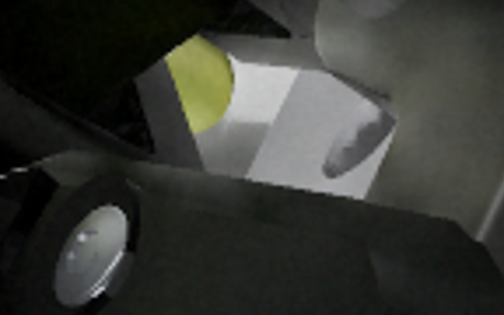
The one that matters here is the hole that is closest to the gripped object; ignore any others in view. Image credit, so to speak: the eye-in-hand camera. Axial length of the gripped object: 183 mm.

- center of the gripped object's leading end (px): (212, 104)
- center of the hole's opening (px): (367, 127)
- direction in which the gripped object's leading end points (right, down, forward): [0.77, 0.43, 0.48]
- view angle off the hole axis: 56 degrees
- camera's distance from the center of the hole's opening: 20.4 cm
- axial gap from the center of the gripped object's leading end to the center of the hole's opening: 14.4 mm
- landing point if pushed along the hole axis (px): (305, 155)

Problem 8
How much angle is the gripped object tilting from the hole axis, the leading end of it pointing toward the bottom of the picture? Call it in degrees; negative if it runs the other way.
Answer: 1

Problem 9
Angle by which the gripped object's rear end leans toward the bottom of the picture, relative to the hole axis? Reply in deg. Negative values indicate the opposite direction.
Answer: -1

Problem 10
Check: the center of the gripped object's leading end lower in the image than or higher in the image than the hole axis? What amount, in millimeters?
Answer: 6.5 mm lower

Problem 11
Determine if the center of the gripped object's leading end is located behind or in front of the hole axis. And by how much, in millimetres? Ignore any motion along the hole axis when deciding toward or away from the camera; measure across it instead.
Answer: 8.3 mm behind
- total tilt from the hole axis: 5 degrees
